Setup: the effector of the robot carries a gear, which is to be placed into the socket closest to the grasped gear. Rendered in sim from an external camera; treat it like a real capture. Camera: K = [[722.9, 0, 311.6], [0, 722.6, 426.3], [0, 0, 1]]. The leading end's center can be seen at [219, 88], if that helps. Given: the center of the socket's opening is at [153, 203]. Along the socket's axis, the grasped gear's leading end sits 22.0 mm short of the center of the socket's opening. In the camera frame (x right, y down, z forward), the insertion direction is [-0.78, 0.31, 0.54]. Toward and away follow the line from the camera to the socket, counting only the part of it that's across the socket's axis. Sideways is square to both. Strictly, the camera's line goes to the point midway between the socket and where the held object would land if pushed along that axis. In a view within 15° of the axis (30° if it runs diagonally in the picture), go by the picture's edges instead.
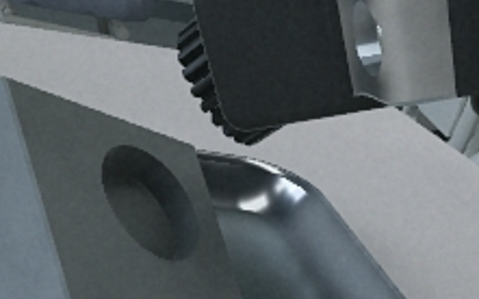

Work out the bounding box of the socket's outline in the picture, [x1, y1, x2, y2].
[101, 144, 198, 261]

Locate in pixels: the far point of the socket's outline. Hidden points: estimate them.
[179, 182]

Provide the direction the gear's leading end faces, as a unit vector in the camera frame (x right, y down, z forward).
[-0.81, 0.31, 0.50]

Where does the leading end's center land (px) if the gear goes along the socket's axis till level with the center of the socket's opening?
[137, 153]

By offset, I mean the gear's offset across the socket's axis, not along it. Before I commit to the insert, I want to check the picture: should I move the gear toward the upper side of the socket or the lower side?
Move it toward the lower side in the picture.

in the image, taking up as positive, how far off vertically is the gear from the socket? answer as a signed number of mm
+8.6 mm
